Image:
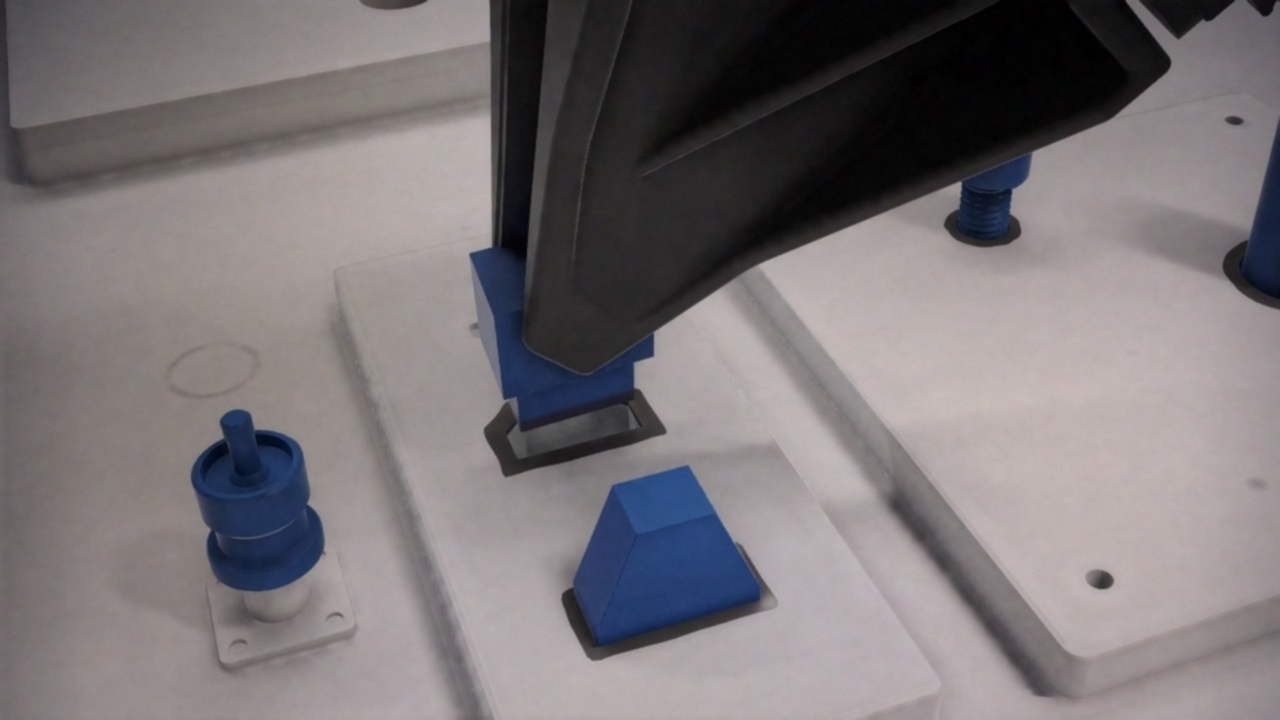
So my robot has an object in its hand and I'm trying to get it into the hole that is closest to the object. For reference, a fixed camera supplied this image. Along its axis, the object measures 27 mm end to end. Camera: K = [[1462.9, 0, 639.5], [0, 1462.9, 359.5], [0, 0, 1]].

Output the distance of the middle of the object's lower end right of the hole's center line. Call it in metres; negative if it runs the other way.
0.0003
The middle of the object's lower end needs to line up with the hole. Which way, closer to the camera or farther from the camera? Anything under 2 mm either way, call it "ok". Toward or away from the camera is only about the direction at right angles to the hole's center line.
ok
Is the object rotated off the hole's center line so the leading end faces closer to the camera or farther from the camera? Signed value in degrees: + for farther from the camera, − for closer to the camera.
12
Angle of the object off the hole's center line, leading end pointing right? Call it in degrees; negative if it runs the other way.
-1
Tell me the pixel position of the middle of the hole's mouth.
(570, 422)
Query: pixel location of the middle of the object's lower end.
(569, 395)
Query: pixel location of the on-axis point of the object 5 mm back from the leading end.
(568, 372)
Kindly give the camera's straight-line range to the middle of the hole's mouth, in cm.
20.9 cm
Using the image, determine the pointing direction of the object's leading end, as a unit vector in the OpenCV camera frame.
[0.01, 0.65, 0.76]
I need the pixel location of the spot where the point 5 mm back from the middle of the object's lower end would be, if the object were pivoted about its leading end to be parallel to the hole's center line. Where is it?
(567, 367)
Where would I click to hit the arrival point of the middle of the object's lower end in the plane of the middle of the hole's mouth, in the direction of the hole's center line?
(571, 421)
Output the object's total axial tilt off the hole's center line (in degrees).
12
